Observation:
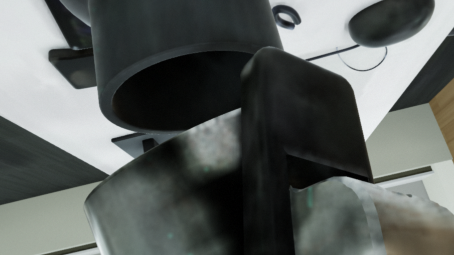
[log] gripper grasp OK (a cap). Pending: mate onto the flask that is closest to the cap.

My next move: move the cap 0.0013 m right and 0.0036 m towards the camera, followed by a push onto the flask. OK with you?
Not yet. That move goes the wrong way. Tilt the cap's tail end 14° left and 6° towards the camera, pivoting on its leading end. Move the cap 0.0013 m right and 0.0036 m away from the camera. Then guide it straight on.
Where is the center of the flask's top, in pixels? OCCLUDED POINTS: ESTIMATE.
(197, 98)
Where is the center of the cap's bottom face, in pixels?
(203, 157)
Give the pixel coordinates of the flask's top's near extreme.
(187, 45)
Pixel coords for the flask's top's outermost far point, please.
(203, 131)
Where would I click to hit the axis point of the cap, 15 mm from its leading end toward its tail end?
(232, 217)
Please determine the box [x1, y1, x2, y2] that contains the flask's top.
[98, 42, 291, 135]
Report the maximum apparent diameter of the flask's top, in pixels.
194
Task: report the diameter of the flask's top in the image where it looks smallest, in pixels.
85
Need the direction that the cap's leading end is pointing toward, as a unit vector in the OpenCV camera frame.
[-0.43, -0.87, 0.23]
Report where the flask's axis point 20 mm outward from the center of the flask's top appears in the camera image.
(213, 173)
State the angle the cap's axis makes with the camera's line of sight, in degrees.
79
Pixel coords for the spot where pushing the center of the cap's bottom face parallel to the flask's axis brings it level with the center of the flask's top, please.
(191, 93)
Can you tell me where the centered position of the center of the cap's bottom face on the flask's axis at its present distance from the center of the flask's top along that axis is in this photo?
(210, 160)
